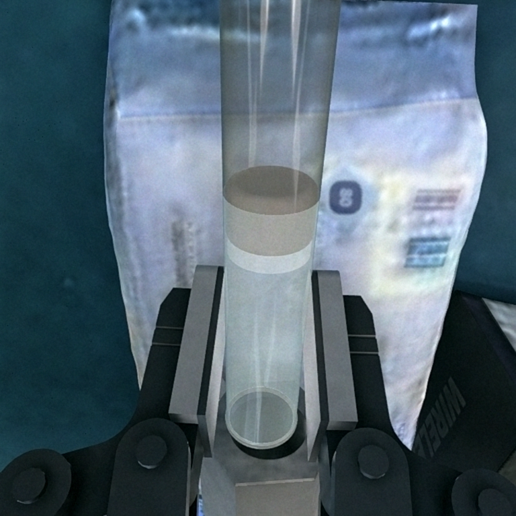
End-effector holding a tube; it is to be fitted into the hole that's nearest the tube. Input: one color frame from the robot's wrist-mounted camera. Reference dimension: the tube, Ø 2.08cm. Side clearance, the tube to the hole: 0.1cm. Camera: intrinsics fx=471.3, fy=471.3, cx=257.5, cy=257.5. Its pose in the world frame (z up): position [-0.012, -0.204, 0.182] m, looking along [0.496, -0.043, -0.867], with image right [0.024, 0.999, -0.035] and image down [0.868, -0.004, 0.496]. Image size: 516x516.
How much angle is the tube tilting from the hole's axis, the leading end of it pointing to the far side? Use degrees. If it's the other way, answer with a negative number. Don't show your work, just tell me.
4
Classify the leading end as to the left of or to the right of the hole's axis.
Left
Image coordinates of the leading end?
(261, 417)
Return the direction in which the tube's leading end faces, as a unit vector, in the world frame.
[1.00, -0.05, -0.06]
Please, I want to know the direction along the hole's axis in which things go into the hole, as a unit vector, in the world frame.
[1.00, -0.03, 0.00]
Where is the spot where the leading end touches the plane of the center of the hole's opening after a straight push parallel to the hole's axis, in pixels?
(261, 425)
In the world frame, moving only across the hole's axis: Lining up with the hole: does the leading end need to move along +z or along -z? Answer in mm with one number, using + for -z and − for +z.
-0.1
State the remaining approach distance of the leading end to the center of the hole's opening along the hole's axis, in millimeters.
3.3 mm
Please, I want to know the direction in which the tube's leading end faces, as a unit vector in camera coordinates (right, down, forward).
[-0.03, 0.83, 0.55]
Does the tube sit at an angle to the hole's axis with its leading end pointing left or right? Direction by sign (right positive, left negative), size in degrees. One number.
-1
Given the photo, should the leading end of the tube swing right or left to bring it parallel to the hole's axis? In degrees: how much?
Right, 1 deg
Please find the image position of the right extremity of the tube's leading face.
(297, 419)
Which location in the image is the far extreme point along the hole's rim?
(268, 396)
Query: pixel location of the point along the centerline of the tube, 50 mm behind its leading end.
(267, 277)
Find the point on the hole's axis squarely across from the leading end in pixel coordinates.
(268, 418)
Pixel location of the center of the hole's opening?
(268, 425)
